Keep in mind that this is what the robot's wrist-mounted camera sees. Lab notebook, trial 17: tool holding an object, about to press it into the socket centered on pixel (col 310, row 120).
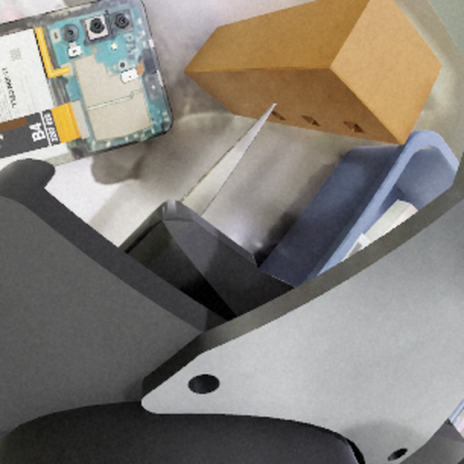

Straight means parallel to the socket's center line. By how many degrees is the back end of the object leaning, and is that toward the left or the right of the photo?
3°, toward the left.
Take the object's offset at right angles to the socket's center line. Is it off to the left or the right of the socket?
left
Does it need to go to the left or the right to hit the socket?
right
